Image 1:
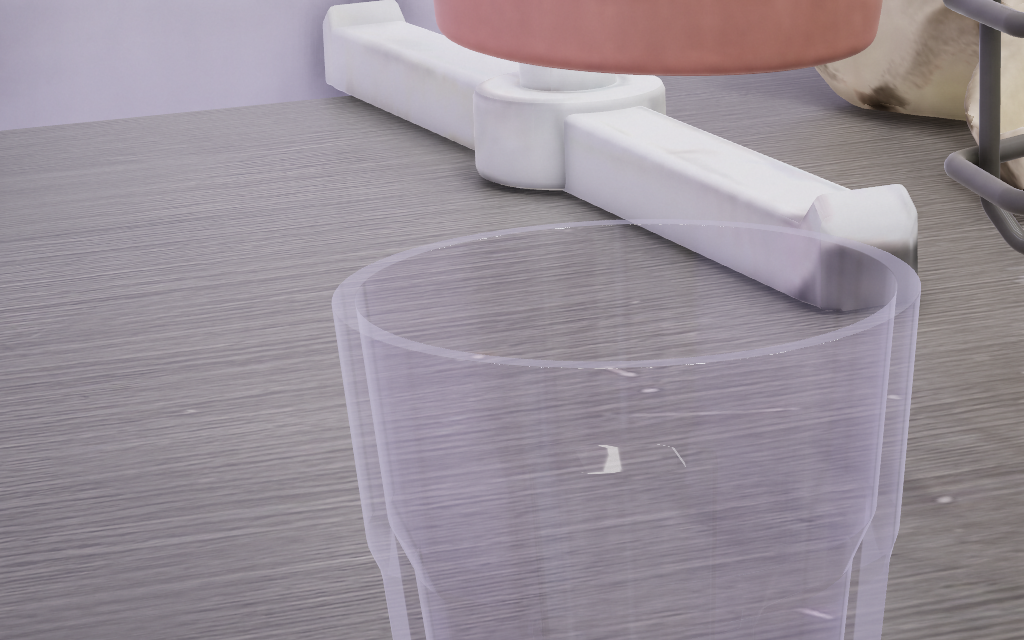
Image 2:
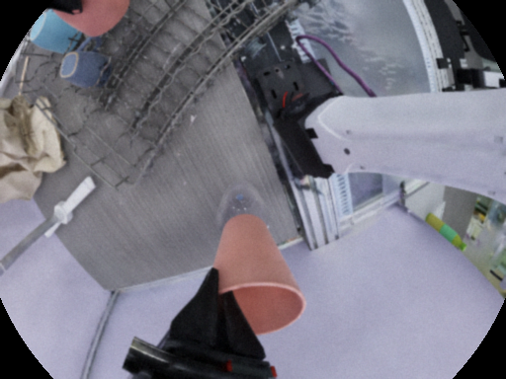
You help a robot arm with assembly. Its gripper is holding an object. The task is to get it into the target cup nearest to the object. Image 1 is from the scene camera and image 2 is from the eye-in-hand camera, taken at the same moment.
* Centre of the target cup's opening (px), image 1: (625,286)
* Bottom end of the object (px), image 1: (655,42)
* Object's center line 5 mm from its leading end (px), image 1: (656,6)
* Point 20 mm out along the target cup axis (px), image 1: (621,149)
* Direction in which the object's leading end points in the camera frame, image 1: [-0.02, 0.96, 0.26]
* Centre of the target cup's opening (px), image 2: (243,221)
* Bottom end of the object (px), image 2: (245,232)
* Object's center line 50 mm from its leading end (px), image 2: (248,256)
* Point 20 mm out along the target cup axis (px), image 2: (244,229)
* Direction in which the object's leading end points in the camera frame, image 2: [-0.10, -0.36, 0.93]
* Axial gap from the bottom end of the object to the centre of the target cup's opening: 35 mm
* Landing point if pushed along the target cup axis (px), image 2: (243,218)
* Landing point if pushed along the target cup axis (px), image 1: (662,287)
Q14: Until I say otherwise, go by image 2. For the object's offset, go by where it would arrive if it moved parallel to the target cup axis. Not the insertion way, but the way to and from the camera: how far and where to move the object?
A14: 5 mm farther from the camera
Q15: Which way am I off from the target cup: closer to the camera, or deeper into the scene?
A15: Closer to the camera.
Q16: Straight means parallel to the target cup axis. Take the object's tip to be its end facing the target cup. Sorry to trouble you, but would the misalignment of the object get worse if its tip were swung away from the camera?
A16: Yes
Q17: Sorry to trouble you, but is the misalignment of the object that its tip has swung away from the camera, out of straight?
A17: Yes
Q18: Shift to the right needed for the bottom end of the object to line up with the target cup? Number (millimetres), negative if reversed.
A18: -1
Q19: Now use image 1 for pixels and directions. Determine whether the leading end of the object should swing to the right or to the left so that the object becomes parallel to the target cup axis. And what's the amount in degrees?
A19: Right, 3.3 degrees
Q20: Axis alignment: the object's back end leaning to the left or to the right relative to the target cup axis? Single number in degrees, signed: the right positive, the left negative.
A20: +3.3
